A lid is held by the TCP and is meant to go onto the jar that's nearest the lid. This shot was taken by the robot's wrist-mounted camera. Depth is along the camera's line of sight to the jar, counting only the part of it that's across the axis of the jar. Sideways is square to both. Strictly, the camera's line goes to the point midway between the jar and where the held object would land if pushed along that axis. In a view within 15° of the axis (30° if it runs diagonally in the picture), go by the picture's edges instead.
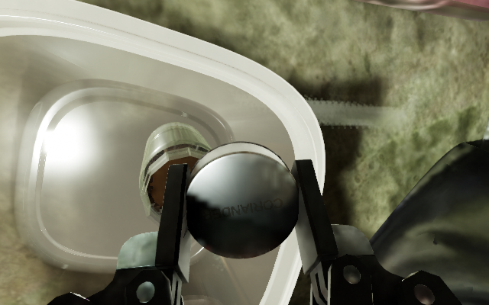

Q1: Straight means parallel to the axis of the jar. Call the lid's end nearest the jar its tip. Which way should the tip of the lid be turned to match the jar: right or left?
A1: Left

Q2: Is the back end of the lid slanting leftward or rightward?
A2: It slants leftward.

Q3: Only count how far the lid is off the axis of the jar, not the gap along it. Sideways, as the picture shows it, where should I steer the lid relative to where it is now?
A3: Further left

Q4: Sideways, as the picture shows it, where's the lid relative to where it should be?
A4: Too far right

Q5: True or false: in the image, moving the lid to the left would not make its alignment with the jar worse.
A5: True
